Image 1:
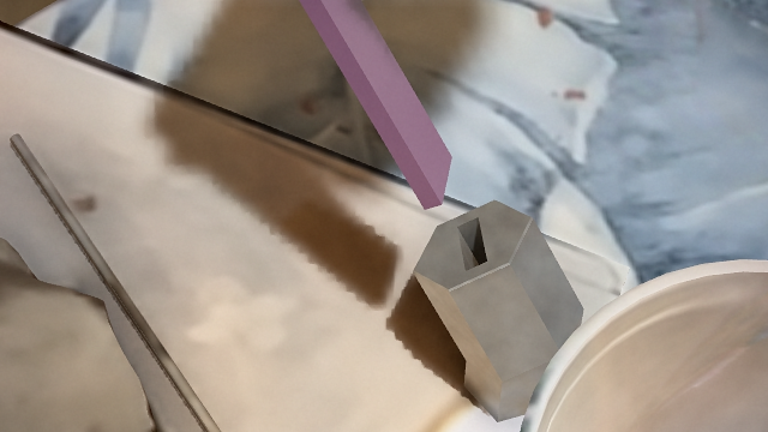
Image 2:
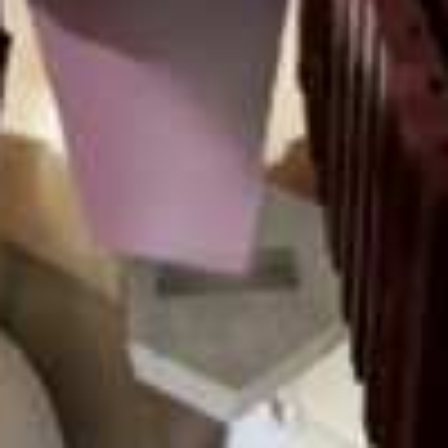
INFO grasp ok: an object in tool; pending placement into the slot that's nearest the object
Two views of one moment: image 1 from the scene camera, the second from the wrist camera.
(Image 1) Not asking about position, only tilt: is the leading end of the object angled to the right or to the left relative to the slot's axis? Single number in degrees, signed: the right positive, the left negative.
0
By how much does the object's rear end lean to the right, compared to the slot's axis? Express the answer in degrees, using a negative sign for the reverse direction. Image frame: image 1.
0
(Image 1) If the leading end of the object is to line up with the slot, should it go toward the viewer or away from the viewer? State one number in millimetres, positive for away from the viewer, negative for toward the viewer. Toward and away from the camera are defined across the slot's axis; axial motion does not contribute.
8
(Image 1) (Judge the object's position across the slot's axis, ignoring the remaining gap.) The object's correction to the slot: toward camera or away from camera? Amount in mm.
Away from camera, 8 mm.
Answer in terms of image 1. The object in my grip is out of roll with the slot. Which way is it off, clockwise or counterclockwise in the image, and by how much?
Clockwise, by 15°.
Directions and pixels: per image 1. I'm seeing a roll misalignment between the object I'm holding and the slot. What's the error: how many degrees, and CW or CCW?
15° CW
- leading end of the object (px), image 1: [438, 183]
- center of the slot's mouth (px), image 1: [471, 243]
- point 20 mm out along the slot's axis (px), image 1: [439, 188]
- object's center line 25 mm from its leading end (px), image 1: [395, 109]
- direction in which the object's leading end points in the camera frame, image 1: [0.44, 0.73, 0.52]
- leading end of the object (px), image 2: [172, 241]
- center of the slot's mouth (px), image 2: [228, 271]
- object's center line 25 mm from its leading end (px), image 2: [169, 180]
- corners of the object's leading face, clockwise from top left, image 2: [101, 208], [252, 237], [244, 275], [92, 246]
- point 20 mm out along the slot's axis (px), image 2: [231, 236]
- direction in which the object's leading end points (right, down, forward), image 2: [-0.04, 0.45, 0.89]
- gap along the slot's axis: 26 mm
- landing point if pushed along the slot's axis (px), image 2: [175, 287]
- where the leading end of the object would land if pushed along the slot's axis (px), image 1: [481, 257]
